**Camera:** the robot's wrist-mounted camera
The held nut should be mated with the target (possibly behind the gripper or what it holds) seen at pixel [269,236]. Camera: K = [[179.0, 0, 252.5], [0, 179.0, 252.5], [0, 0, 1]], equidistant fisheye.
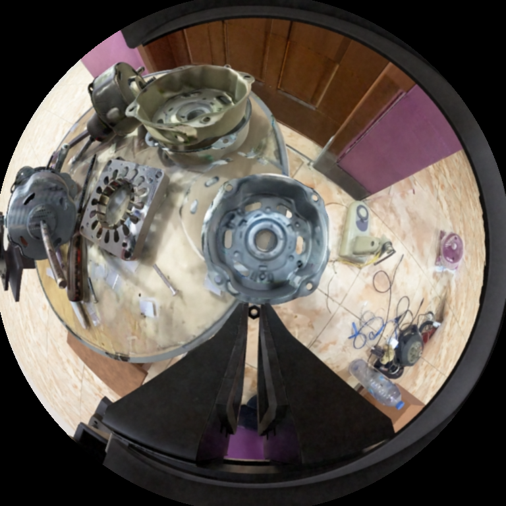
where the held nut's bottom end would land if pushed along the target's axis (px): (252, 303)
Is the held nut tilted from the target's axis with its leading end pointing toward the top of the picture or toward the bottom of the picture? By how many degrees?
Hard to tell from this view: probably between 19° up and 28° down. I'd look again from closer, or from another side.
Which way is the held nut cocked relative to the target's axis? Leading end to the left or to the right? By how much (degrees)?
Can't tell exactly from this view: probably between 24° left and 24° right. A closer look or another angle would help.
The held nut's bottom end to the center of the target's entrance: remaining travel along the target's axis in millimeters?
Can't tell exactly when looking along the axis: about 14 to 27 mm. A side view would help.
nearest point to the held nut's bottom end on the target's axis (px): (273, 232)
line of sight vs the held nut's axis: 17°
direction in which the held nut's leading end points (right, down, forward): [0.02, 0.03, 1.00]
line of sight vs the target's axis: 11°
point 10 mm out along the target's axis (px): (271, 234)
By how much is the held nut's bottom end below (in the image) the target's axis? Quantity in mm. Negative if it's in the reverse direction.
43
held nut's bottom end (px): (254, 310)
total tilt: 4°
